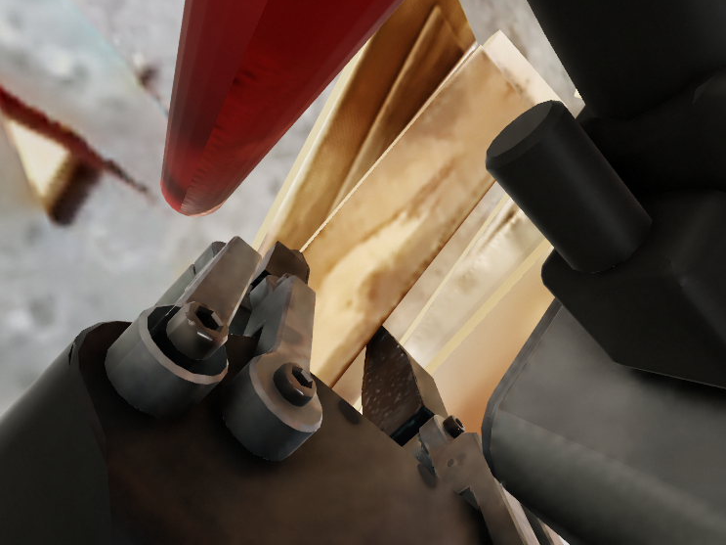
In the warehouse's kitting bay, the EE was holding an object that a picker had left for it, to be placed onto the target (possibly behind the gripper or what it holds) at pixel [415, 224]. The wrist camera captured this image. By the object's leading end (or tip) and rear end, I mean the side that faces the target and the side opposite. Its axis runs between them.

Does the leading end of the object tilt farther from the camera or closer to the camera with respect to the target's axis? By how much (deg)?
Closer, 1°
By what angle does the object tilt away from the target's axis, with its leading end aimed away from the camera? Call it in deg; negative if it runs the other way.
-1
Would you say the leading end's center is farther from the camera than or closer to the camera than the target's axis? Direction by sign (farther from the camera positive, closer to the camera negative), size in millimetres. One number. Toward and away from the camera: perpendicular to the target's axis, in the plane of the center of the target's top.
-23.3
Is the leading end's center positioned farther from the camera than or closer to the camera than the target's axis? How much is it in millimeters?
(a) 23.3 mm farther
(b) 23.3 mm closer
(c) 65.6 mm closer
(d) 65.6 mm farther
b
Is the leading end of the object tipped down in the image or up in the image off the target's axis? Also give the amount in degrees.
Down, 1°
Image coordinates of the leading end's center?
(379, 243)
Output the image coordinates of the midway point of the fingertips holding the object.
(335, 294)
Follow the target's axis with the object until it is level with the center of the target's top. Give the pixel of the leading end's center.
(369, 244)
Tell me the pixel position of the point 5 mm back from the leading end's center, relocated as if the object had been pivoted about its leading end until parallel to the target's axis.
(384, 242)
